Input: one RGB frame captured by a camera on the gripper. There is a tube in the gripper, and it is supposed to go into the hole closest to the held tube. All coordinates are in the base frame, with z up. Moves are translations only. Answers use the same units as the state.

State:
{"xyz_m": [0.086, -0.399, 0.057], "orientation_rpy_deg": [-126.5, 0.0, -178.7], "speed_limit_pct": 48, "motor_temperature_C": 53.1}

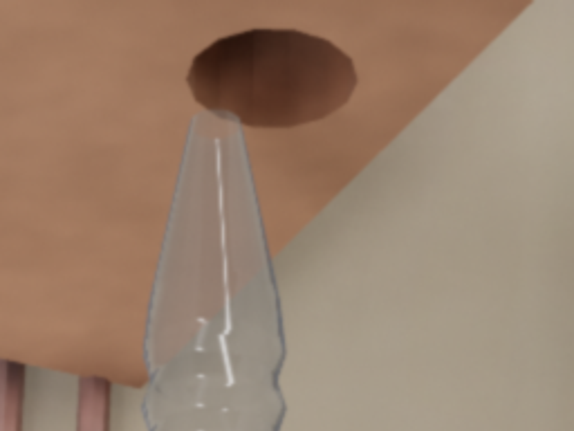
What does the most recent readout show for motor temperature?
53.1 C
